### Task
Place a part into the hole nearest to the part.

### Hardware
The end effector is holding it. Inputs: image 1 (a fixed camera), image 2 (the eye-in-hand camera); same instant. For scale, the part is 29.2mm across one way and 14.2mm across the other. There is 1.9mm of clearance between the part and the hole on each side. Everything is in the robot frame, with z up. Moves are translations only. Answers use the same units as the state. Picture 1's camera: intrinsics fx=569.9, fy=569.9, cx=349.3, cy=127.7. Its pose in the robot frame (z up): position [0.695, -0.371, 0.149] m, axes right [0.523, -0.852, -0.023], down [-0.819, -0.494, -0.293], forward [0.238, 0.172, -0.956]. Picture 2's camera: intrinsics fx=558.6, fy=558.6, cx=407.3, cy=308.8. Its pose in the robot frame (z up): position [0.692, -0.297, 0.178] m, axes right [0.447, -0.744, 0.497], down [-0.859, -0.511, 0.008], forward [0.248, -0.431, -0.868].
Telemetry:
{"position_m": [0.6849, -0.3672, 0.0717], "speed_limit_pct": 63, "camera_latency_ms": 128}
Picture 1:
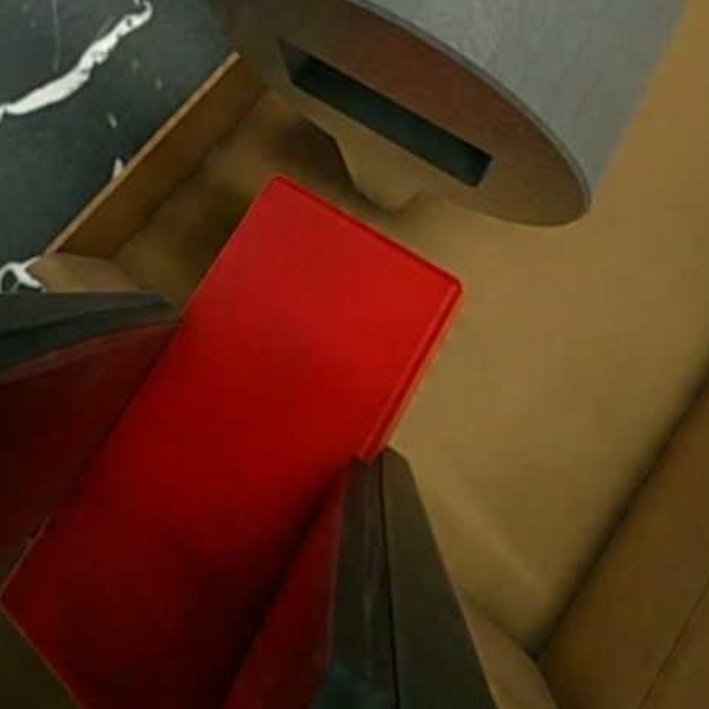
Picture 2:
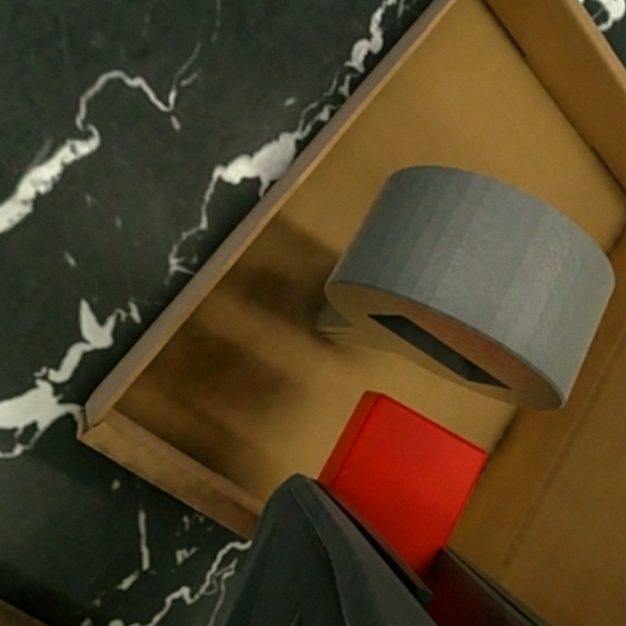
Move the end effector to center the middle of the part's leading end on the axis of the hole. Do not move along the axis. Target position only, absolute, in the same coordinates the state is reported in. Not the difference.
[0.6849, -0.3602, 0.0748]
